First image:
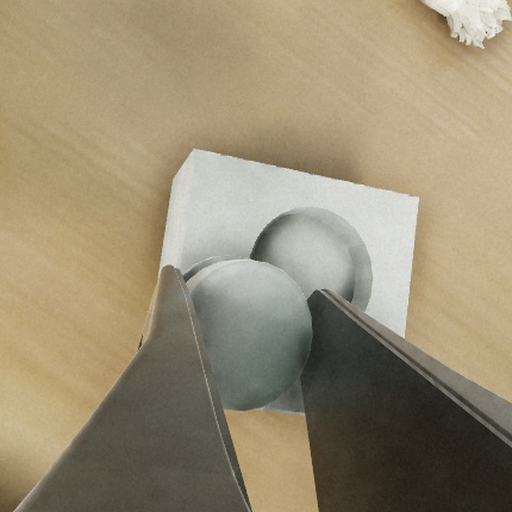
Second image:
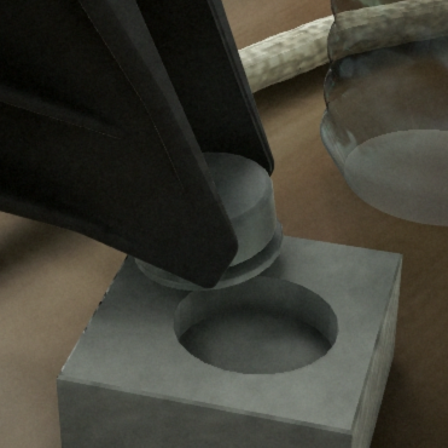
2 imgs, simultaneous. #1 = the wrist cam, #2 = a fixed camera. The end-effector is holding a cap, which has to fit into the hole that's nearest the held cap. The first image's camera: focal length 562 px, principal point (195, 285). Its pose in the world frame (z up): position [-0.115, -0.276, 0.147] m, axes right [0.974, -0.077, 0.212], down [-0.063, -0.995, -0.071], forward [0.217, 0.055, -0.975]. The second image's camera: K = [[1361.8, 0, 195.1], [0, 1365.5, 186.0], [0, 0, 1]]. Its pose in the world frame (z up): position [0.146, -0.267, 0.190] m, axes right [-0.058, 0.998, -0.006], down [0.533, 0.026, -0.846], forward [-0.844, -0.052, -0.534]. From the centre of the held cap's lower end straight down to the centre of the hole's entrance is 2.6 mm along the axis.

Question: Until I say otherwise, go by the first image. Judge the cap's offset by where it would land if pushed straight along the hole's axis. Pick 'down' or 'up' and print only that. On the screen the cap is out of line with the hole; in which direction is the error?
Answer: down

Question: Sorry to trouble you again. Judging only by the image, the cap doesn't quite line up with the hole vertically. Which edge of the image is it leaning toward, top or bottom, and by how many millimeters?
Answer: Bottom, 8.9 mm

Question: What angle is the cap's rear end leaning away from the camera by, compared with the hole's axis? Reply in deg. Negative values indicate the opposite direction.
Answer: 3

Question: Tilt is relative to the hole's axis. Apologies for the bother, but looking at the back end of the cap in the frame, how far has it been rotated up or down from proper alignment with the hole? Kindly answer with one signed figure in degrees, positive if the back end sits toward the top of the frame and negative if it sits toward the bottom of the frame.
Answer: -8°

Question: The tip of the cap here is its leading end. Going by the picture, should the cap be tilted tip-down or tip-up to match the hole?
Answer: tip-down

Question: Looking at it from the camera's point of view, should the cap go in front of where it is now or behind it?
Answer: behind

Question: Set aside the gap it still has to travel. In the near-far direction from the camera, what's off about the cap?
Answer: It's too near the camera.
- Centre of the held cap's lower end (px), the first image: (225, 328)
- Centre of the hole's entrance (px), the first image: (311, 275)
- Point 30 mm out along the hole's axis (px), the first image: (382, 260)
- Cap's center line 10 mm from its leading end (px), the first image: (242, 334)
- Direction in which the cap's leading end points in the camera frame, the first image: [-0.27, -0.06, 0.96]
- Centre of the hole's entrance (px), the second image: (255, 322)
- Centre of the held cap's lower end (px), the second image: (208, 245)
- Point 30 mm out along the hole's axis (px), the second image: (258, 190)
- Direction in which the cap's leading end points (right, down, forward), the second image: [0.14, 0.81, 0.56]
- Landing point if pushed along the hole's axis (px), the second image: (208, 255)
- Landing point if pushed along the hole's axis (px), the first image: (222, 328)

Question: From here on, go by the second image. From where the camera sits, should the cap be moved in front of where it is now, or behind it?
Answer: in front

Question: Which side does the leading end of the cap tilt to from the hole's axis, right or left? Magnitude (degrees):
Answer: Right, 8°

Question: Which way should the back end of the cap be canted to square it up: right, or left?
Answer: It should be canted right.
